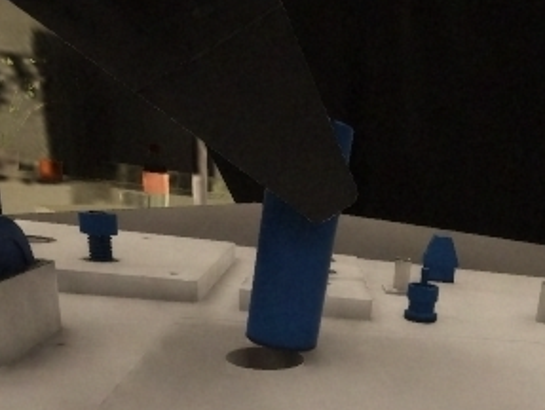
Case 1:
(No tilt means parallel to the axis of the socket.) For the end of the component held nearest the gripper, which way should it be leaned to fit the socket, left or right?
left
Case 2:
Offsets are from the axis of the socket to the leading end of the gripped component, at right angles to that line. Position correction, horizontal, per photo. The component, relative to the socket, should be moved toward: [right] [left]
Left
